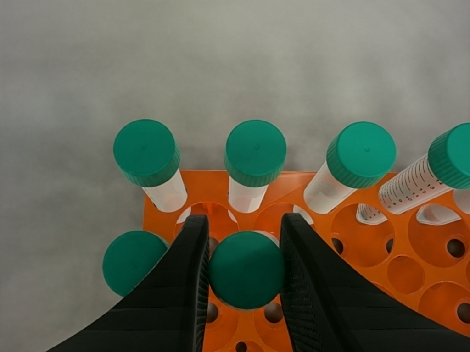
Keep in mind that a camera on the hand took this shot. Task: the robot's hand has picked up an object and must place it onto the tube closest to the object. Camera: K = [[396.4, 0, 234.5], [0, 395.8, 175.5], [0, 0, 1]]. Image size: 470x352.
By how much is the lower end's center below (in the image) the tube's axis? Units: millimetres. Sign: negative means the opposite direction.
+4.4
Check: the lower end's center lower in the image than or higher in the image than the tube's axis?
lower
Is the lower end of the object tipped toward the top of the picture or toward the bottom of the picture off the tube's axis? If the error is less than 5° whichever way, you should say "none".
none
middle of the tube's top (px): (257, 257)
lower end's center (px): (245, 271)
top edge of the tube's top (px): (257, 229)
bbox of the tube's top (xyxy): [229, 230, 284, 286]
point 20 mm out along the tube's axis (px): (264, 249)
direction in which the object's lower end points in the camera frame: [-0.02, 0.29, 0.96]
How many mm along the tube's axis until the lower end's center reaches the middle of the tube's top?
Can't tell exactly from nearly end-on: about 1 to 14 mm. A look from the side would help.
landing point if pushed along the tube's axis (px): (244, 272)
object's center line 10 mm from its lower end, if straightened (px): (247, 269)
